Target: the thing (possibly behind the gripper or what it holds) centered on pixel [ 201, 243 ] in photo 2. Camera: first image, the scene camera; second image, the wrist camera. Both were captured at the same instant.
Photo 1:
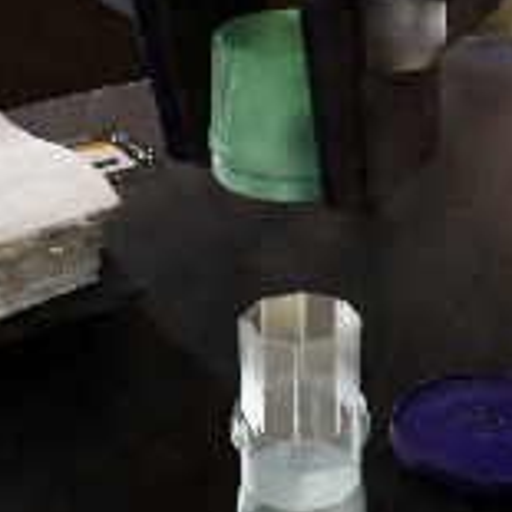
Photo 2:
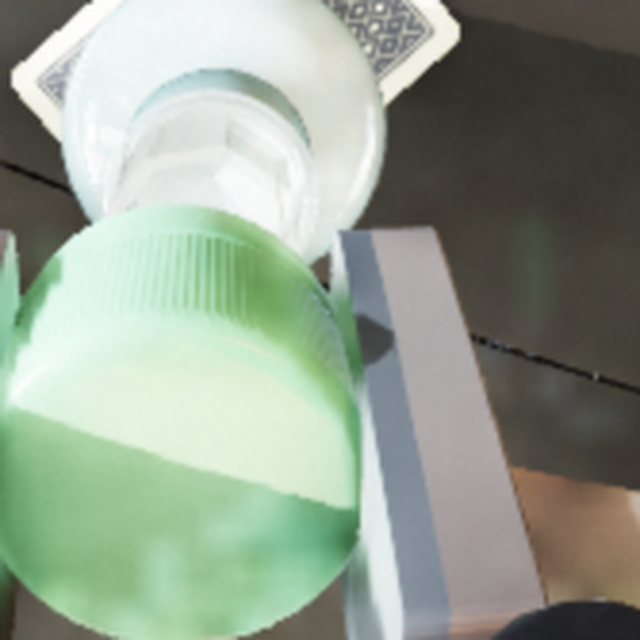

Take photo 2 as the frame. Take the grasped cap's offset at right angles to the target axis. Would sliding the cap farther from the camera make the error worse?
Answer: Yes
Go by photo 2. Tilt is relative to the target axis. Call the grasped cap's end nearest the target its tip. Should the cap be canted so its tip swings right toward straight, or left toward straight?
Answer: Right
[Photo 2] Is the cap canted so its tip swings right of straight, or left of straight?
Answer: Left
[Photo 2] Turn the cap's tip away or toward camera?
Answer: away
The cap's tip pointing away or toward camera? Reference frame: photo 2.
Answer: toward
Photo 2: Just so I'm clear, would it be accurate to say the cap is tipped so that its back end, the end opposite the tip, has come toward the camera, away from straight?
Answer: No
